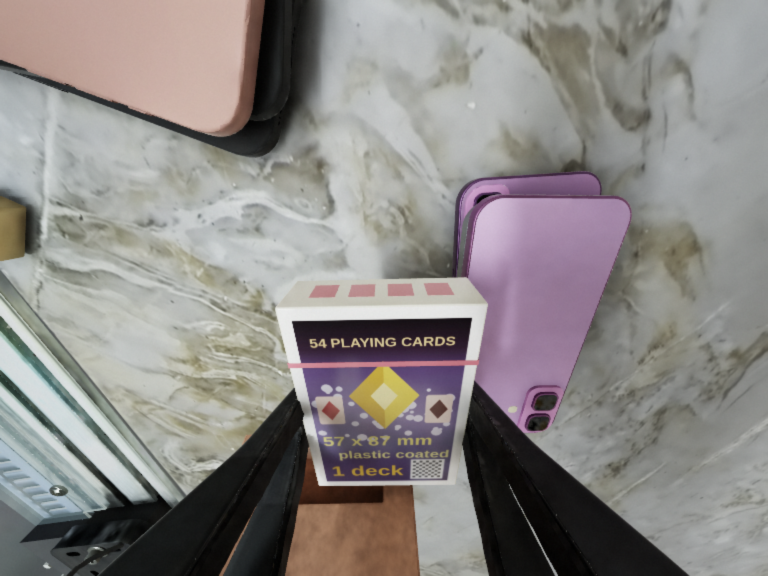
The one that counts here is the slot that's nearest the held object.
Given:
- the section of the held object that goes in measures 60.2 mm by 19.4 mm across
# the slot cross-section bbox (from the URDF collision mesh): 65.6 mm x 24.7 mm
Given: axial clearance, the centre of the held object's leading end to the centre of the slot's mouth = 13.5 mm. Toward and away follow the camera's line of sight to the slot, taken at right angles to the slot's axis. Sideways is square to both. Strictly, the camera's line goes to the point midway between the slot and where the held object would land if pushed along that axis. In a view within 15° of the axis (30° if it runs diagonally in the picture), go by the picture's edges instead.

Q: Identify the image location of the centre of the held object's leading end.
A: (386, 462)
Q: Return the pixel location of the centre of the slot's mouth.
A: (318, 472)
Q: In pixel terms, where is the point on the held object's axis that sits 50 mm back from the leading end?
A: (384, 384)
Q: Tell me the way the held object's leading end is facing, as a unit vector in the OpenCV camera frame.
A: [0.02, 0.91, 0.42]
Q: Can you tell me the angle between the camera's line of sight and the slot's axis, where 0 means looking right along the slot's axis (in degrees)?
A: 18.6°
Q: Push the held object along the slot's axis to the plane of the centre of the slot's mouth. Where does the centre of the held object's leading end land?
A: (387, 470)
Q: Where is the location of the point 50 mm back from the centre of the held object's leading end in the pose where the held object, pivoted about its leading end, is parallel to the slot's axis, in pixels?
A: (385, 416)
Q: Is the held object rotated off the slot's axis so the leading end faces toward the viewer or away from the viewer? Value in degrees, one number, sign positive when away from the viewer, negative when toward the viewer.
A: -13.0
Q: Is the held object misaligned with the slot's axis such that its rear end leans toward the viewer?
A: No
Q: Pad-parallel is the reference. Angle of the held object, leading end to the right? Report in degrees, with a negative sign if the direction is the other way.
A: 0.2
